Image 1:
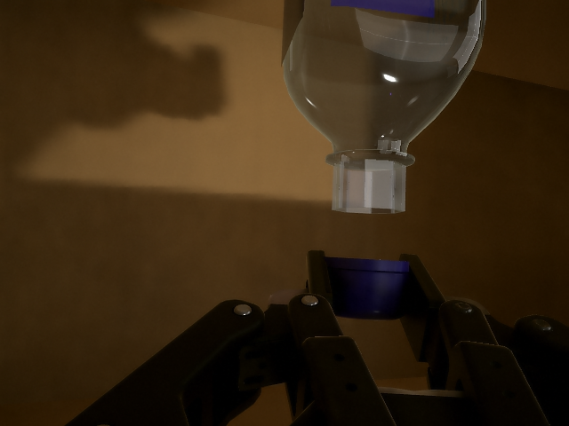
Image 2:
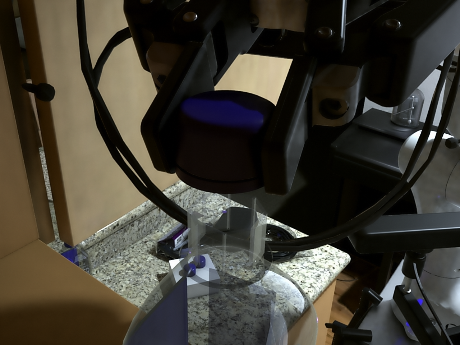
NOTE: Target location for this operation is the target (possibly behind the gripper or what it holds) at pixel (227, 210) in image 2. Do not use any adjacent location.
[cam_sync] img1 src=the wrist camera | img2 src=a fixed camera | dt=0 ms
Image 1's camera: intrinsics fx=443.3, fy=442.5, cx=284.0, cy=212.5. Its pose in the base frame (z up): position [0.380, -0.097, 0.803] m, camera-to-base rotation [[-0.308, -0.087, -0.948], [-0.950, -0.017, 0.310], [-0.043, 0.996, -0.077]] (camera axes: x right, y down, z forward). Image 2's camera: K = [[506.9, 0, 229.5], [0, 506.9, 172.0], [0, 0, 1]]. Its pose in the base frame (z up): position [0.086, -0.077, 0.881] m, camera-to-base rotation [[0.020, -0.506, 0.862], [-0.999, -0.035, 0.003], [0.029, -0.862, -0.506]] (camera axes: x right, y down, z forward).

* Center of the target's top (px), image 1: (367, 210)
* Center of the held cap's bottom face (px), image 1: (364, 259)
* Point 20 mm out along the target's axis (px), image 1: (365, 266)
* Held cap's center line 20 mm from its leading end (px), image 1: (362, 315)
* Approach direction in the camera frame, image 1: [0.04, -1.00, 0.08]
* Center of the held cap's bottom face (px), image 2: (226, 167)
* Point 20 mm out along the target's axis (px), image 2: (228, 156)
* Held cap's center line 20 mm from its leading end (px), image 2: (227, 104)
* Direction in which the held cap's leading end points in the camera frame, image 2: [-0.02, 0.87, 0.49]
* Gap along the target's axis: 17.3 mm
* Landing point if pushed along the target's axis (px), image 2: (224, 214)
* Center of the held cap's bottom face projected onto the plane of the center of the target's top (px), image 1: (366, 211)

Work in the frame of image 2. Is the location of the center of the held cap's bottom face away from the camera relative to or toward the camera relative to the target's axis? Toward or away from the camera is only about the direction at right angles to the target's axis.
Toward

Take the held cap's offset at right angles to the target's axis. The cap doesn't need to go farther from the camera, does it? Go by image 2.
Yes, it does.

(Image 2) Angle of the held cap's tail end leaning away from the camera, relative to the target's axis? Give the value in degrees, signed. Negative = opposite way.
1

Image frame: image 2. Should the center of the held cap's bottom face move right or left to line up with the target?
Right
